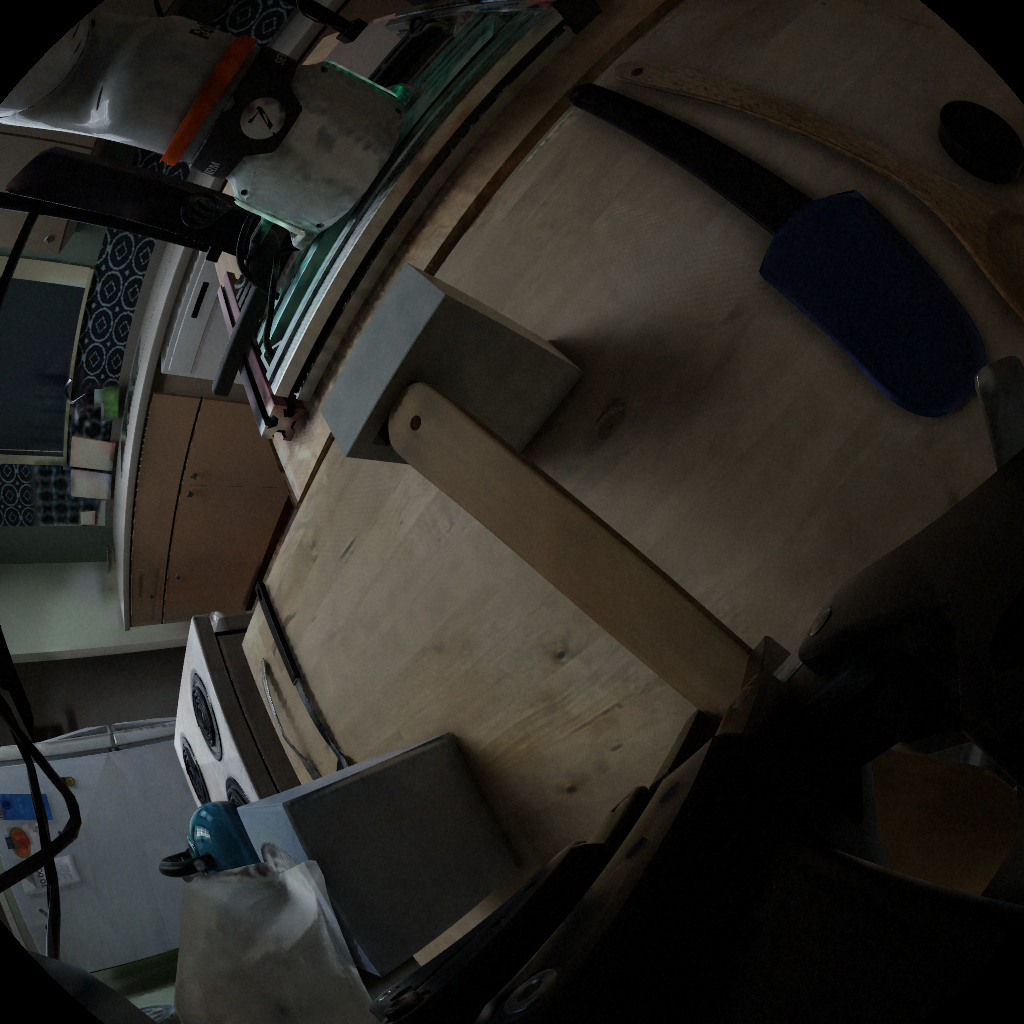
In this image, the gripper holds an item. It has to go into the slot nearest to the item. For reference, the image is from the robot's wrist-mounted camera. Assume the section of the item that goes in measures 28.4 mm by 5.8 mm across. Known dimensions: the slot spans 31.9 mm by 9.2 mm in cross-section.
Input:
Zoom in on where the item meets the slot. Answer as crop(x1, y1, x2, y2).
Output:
crop(230, 330, 600, 700)
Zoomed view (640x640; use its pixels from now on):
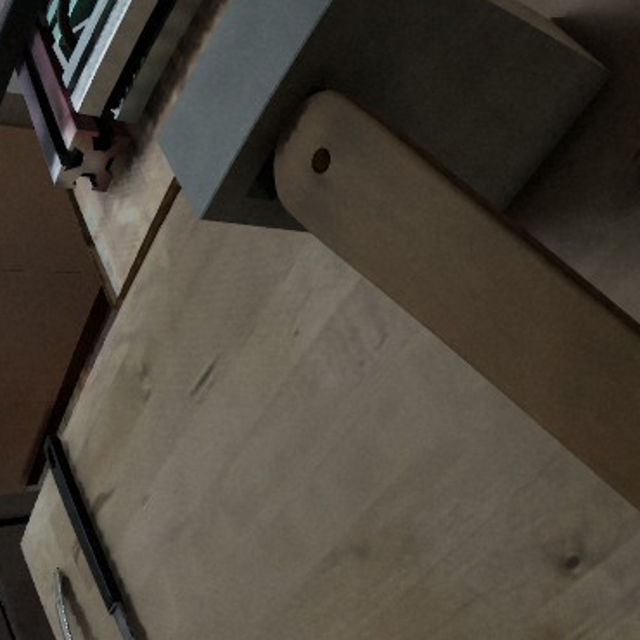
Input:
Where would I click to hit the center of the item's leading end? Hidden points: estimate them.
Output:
(291, 130)
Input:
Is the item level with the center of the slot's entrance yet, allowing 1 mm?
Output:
Yes
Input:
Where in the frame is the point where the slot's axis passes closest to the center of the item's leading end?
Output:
(293, 148)
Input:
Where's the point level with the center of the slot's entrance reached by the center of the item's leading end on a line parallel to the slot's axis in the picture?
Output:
(290, 128)
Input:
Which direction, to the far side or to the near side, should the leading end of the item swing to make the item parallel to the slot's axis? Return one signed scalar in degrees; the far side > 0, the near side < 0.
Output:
-3
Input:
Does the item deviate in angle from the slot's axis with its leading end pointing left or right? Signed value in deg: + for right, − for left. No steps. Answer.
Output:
-10
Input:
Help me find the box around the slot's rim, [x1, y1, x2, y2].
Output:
[243, 85, 342, 201]
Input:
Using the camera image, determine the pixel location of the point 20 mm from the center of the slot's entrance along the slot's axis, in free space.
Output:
(331, 201)
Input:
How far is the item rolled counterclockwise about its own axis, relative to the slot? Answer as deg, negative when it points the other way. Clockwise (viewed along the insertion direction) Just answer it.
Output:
+1
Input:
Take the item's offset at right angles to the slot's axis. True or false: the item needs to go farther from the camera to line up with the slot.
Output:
True
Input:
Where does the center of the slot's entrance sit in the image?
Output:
(291, 146)
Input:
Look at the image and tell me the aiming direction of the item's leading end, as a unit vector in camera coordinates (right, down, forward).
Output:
[-0.68, -0.58, 0.45]
